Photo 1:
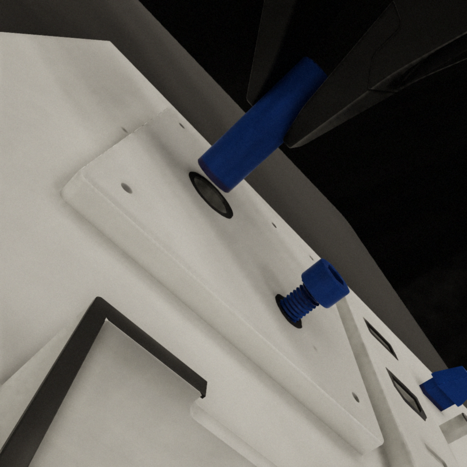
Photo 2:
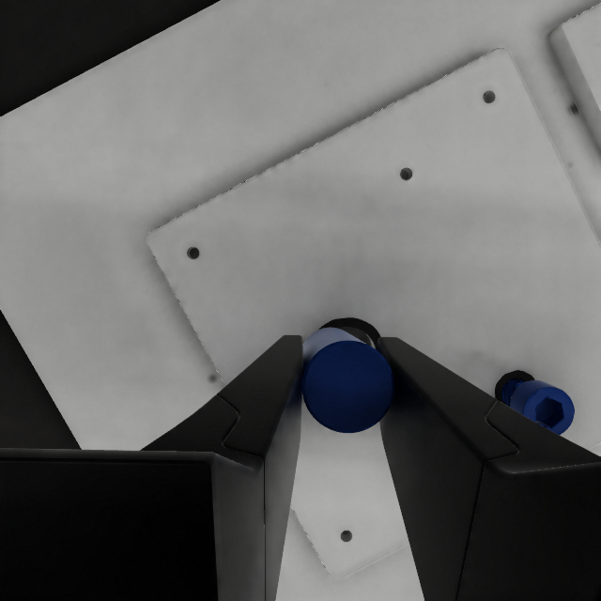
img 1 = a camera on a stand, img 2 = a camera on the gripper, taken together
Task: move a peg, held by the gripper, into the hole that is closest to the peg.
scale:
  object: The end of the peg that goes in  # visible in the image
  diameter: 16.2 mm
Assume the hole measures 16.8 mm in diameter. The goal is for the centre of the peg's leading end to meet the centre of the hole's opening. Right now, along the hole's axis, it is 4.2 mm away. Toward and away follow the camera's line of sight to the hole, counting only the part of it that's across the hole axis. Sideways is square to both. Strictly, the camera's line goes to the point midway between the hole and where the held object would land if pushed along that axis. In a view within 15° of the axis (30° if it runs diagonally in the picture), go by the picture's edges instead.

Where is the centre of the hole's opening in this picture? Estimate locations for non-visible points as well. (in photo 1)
(211, 194)

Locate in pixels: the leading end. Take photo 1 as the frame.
(212, 176)

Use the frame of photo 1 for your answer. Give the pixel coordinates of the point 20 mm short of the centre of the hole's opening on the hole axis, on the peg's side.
(252, 156)

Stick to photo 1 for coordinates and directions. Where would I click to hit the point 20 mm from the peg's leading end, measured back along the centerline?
(254, 138)

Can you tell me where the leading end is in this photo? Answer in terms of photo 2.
(330, 357)

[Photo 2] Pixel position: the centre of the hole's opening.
(346, 357)

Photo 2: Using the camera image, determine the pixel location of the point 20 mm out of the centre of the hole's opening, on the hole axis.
(356, 372)

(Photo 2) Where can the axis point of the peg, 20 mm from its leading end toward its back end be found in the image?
(335, 365)

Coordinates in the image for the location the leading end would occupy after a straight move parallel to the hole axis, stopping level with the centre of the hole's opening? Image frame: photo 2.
(328, 354)

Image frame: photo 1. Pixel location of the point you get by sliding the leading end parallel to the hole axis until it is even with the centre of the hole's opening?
(204, 184)

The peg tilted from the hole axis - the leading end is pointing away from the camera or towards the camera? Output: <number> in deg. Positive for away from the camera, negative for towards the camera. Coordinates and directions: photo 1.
-5

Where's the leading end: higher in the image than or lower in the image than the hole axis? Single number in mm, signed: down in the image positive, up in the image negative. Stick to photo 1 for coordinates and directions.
-4

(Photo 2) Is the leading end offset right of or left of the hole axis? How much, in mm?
5 mm left

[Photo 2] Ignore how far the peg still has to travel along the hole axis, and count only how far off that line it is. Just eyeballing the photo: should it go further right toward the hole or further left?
It should go further right.
